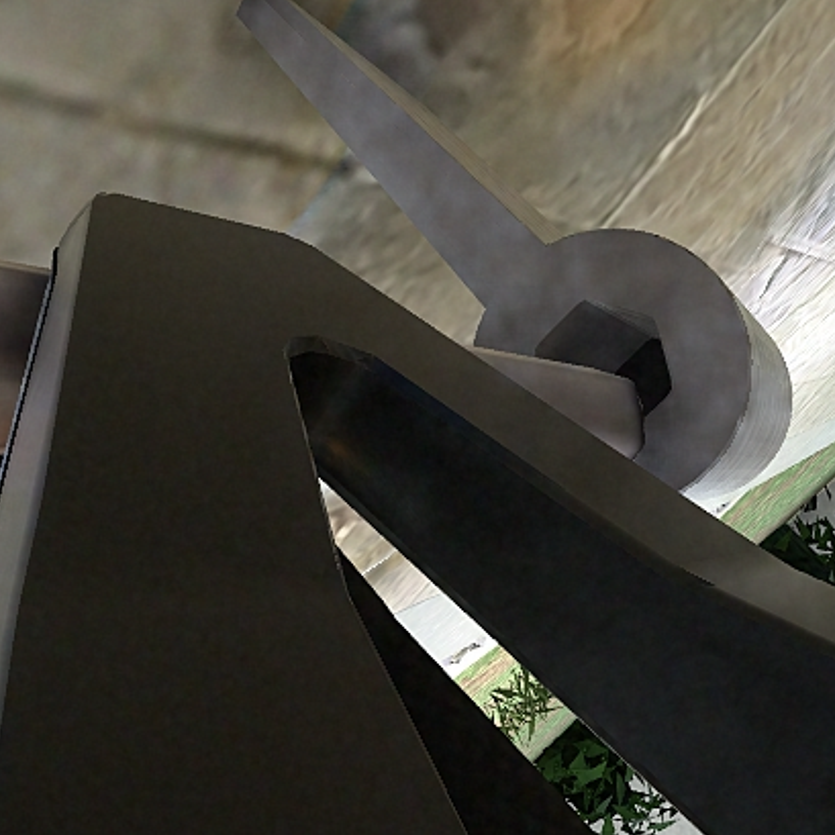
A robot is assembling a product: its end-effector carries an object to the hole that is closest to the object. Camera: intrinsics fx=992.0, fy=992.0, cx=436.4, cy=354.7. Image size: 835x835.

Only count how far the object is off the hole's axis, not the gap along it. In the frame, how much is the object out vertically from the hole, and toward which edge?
5.6 mm, toward the bottom edge

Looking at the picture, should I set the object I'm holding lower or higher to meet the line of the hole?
higher

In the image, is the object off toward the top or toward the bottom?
Bottom

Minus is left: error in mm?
1.0 mm

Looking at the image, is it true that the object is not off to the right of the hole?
No

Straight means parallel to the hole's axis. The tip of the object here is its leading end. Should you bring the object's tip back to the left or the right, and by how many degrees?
The left, 23°

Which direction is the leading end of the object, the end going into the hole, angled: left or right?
right

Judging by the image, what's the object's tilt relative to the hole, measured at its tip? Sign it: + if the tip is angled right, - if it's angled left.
23°
